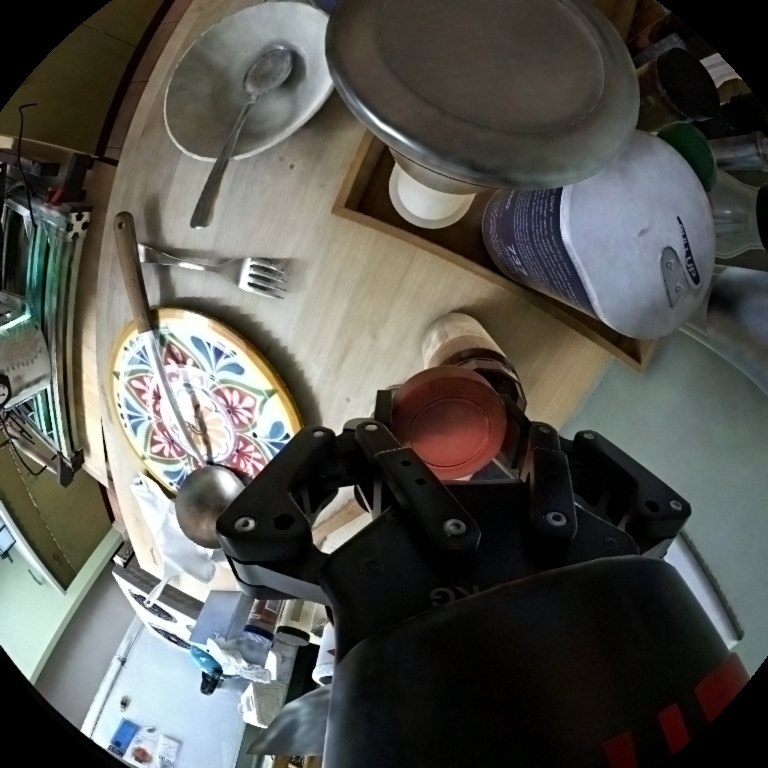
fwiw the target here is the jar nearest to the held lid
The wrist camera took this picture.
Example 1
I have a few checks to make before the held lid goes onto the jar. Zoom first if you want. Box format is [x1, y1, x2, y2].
[300, 200, 630, 530]
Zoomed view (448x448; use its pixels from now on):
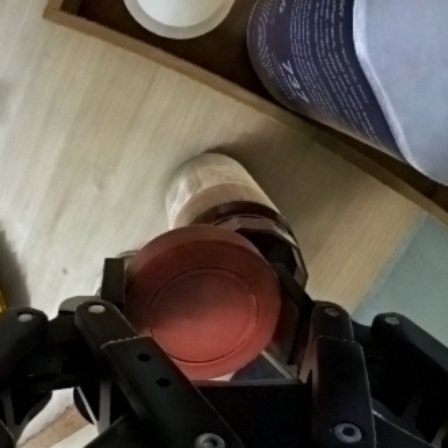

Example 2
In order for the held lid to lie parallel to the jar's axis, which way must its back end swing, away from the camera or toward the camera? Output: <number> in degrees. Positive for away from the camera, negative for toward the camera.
0.0

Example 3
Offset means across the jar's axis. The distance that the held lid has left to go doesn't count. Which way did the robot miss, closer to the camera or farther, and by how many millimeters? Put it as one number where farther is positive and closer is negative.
-7.7 mm

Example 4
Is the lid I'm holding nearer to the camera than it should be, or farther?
It's nearer than it should be.

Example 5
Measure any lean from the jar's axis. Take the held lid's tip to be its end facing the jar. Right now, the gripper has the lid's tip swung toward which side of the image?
Left

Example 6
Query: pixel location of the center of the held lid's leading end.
(196, 296)

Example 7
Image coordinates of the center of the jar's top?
(247, 287)

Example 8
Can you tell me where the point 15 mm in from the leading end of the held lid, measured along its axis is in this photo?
(203, 319)

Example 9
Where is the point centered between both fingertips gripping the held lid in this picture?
(192, 281)

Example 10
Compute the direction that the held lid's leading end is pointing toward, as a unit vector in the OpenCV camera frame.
[0.00, -0.40, 0.91]

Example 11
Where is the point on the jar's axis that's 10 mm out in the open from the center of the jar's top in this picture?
(252, 300)

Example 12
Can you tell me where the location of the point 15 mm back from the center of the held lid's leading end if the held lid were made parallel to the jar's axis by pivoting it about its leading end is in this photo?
(200, 320)

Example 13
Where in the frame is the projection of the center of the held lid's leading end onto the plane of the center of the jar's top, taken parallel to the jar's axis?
(194, 284)

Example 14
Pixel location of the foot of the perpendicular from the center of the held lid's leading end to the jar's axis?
(252, 299)
